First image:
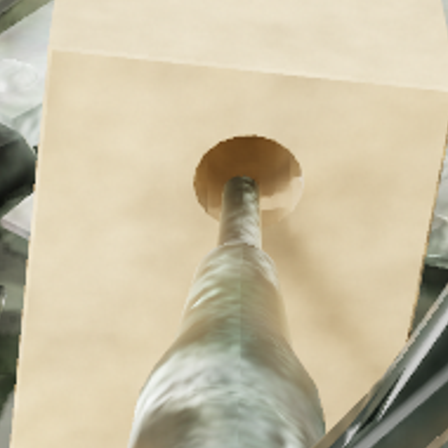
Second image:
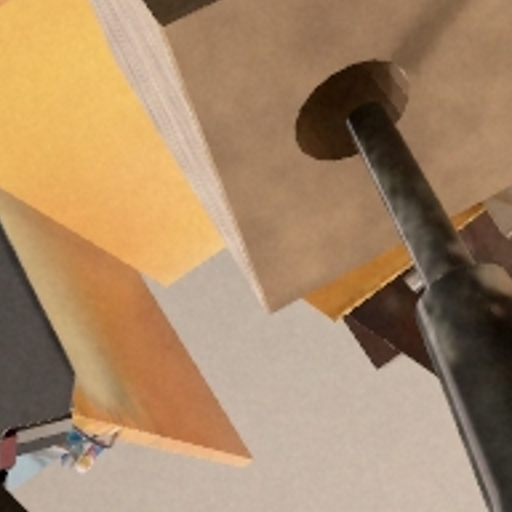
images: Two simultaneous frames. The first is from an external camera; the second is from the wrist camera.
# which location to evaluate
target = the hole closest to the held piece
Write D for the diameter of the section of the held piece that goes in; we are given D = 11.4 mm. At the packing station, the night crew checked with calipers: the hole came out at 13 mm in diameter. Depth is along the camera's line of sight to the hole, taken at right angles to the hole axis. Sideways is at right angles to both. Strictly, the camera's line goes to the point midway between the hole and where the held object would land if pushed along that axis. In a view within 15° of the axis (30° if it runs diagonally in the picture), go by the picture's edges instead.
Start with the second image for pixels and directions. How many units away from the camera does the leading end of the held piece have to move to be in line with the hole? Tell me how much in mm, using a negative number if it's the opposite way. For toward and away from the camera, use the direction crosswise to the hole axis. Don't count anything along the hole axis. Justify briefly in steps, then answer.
The second image: leading end at (366, 117), hole at (352, 111)
The first image: leading end at (241, 192), hole at (248, 182)
Let g be the gap along the axis, d the offset away from the second image's camera, and s the offset to the right in the second image
s ≈ 0.7 mm
In the second image it looks 1.2 mm out along the axis: 0.78 g + 0.63 d = 1.2
In the first image it looks -0.8 mm across the axis (right is positive): -0.99 d + 0.11 s = -0.8
Solving: g = 0.8 mm, d = 0.9 mm
So: -0.9
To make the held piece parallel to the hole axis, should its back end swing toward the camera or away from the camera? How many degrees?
Toward, 1°
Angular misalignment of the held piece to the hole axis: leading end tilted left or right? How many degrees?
Right, 7°
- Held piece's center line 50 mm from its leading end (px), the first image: (230, 406)
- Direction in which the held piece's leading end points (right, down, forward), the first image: [0.09, -0.37, 0.92]
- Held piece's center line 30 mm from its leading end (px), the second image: (494, 357)
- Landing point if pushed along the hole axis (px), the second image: (362, 112)
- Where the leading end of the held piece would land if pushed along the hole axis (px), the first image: (241, 188)
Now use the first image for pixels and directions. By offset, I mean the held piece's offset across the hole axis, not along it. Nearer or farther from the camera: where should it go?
nearer
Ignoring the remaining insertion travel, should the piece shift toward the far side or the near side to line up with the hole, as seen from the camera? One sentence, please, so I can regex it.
It should shift toward the near side.
